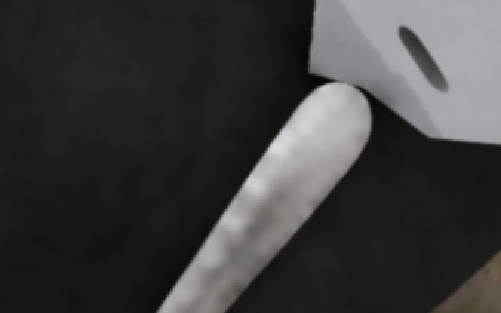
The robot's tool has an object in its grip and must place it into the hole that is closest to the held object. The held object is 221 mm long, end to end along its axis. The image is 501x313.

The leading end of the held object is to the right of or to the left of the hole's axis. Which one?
Left

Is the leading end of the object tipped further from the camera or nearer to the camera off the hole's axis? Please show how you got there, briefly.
If it were straight, the object would be seen about 63° from end-on
It's seen about 70° from end-on
Its tail end leans 70 - 63 = 7° further from the camera, so its leading end points nearer to the camera
Answer: Nearer

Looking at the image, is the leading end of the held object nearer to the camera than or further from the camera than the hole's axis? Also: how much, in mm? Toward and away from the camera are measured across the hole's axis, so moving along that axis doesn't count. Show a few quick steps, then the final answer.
Leading end at x=360, y=92, hole at x=424, y=60
Gap along the axis ≈ 12.4 mm
Pushed straight in, it lands at x=385, y=59
Its miss has a component of 20.8 px further from the camera
Scale that way ≈ 2.26 px/mm
Offset = 20.8 / 2.26 = 9.2 mm
Answer: Further, 9.2 mm
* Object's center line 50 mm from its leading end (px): x=226, y=266
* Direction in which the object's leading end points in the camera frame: [0.59, -0.75, 0.29]
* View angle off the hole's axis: 55°
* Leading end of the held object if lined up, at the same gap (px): x=398, y=97
